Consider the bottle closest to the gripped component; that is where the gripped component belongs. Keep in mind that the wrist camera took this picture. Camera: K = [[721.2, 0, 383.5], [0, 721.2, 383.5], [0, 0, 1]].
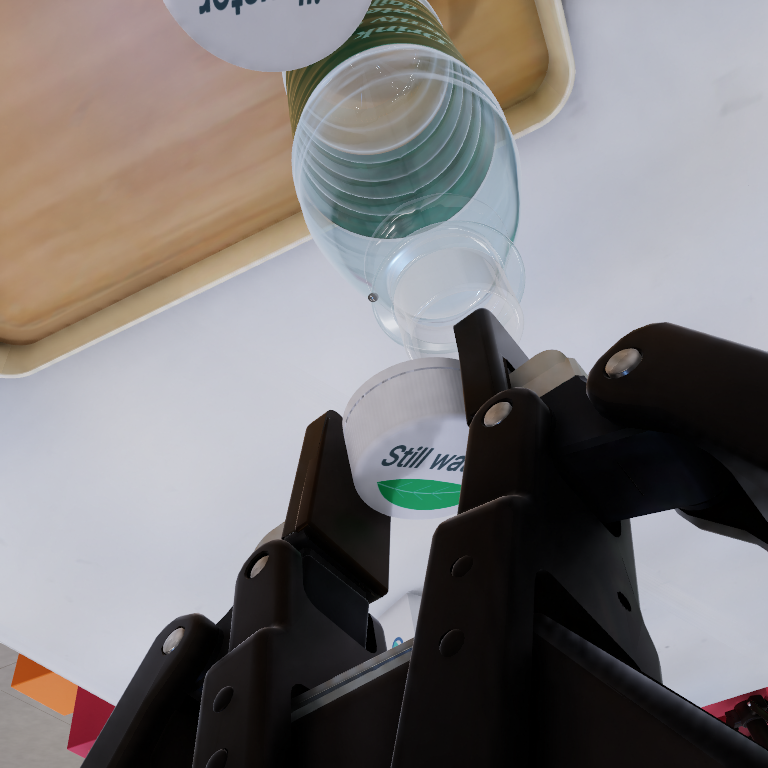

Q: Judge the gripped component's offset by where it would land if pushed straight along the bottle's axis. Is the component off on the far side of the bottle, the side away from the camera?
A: Yes
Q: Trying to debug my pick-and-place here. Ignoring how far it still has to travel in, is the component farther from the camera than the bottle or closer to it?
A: Farther
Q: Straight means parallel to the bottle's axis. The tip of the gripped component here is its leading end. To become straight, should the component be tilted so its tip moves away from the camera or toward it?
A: It should be tilted so its tip moves away from the camera.
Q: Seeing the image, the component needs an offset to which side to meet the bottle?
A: The right
